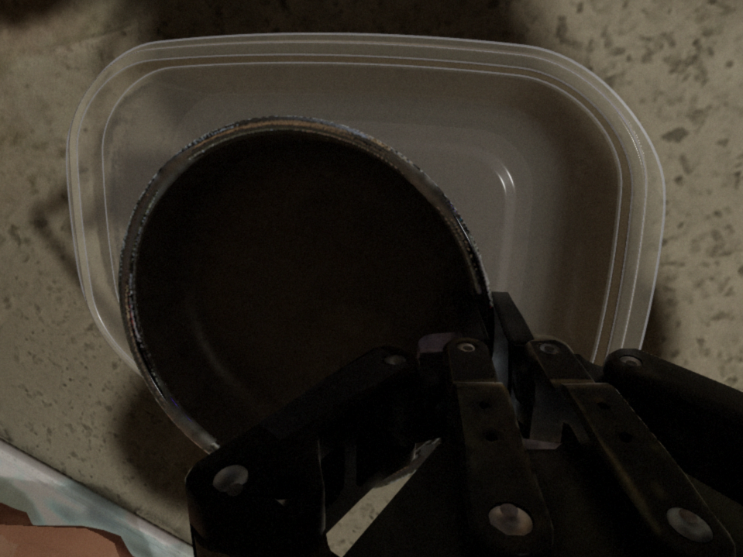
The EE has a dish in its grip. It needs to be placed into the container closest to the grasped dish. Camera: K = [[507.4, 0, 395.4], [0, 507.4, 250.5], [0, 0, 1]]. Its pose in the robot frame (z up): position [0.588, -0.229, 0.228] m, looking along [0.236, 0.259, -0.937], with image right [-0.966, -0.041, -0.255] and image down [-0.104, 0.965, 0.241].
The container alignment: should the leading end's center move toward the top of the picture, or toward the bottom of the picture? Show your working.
Leading end at (319, 296), container at (317, 252)
Gap along the axis ≈ 7.3 mm
Pushed straight in, it lands at (326, 290)
Its miss has a component of 38.3 px toward the bottom of the picture
Scale that way ≈ 2.42 px/mm
Offset = 38.3 / 2.42 = 15.8 mm
Final answer: up
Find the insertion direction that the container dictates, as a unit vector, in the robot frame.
[0.00, 0.00, -1.00]
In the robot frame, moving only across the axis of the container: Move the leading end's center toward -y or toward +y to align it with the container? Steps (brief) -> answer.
Move to the right ≈ -3.3 mm, along [-1.00, -0.04, 0.00]
Move toward the bottom of the picture ≈ -15.9 mm, along [-0.04, 1.00, 0.00]
y: -3.3 × -0.04 + -15.9 × 1.0 = -15.8 mm
Final answer: -y
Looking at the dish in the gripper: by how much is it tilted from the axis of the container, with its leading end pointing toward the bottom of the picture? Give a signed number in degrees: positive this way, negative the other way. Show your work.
Leading end at (319, 296)
20 mm back along its center line: (299, 314)
If it were straight, that would be at (296, 315)
The difference has a component of 1.0 px toward the top of the picture
At about 2.69 px/mm, that's 1.0 / 2.69 = 0.4 mm
Its rear end leans asin(0.4 / 20) = 1° that way, so its leading end points toward the bottom of the picture
Final answer: 1
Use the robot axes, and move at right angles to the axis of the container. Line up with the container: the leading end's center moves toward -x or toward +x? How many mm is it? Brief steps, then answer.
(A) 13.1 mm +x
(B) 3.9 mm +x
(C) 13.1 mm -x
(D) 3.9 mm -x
Move to the right ≈ -3.3 mm, along [-1.00, -0.04, 0.00]
Move toward the bottom of the picture ≈ -15.9 mm, along [-0.04, 1.00, 0.00]
x: -3.3 × -1.0 + -15.9 × -0.04 = 3.9 mm
Final answer: B
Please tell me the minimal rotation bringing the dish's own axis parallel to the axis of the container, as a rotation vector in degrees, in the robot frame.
[-1, 3, 0]
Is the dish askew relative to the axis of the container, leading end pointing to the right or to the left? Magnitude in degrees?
3 degrees left
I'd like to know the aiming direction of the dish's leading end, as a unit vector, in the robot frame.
[0.04, 0.02, -1.00]
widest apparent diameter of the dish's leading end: 284 px
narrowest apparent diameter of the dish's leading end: 254 px
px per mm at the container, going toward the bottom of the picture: 2.5
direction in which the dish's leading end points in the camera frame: [0.21, -0.23, 0.95]
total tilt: 3 degrees
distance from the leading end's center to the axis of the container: 16.2 mm
